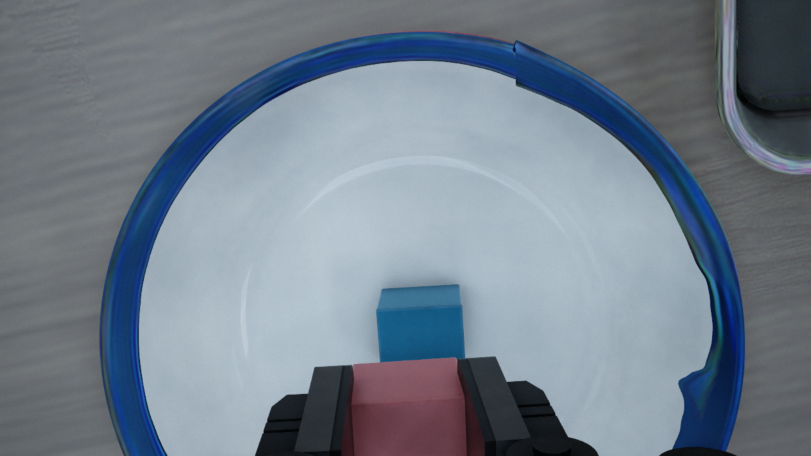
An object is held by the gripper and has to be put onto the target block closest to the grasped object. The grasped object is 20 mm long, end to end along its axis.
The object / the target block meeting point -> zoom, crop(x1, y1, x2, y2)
crop(270, 206, 520, 456)
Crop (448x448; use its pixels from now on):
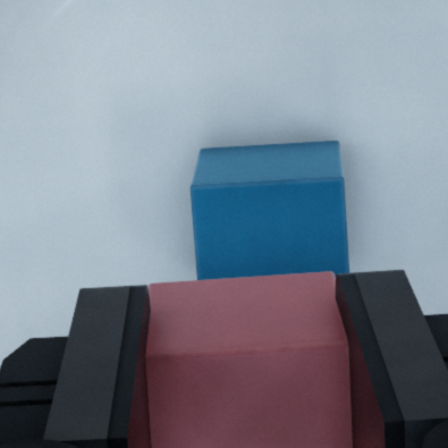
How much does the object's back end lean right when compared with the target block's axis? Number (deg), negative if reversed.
+3
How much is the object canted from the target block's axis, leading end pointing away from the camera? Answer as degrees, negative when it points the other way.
0
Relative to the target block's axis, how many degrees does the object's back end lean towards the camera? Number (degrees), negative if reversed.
0
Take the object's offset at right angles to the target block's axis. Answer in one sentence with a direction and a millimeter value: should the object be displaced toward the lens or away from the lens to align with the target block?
It should be displaced 1 mm toward the lens.
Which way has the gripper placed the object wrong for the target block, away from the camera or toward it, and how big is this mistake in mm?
Away from the camera, 1 mm.
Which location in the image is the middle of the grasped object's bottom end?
(246, 361)
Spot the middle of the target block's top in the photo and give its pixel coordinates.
(271, 256)
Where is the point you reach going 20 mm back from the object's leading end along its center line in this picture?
(251, 444)
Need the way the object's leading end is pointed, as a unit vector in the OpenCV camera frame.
[-0.02, -0.19, 0.98]
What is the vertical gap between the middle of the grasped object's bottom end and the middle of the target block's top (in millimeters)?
33 mm
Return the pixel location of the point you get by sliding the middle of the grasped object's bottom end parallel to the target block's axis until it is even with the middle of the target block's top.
(254, 262)
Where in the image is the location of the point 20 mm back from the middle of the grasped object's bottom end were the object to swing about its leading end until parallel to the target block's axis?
(240, 443)
